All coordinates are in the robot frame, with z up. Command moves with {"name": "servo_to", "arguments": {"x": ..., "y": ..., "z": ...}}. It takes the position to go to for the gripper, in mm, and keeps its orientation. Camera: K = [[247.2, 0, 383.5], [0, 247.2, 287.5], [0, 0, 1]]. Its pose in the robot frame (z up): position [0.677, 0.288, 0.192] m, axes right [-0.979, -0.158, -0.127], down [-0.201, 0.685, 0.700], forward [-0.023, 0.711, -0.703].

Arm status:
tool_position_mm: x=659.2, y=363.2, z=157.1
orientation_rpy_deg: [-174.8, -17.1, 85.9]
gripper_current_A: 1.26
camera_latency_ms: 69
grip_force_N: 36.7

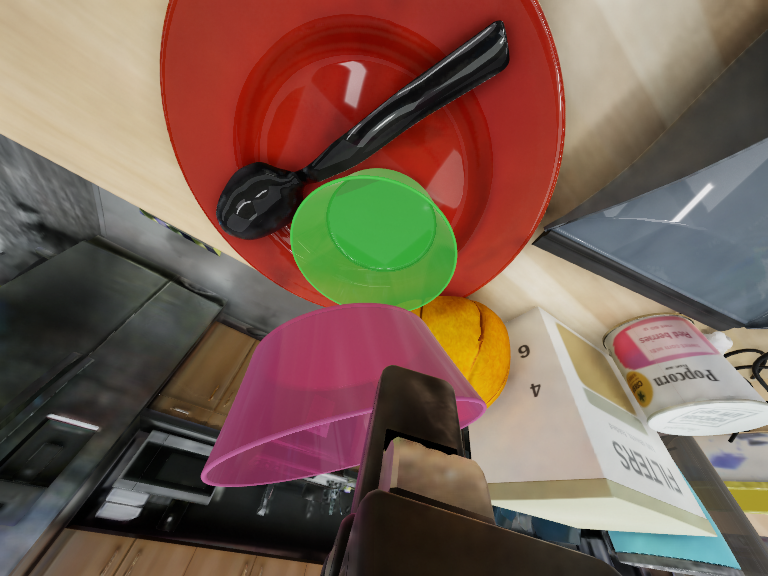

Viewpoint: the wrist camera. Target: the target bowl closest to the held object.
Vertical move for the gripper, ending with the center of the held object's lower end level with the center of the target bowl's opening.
{"name": "servo_to", "arguments": {"x": 659.2, "y": 363.2, "z": 90.3}}
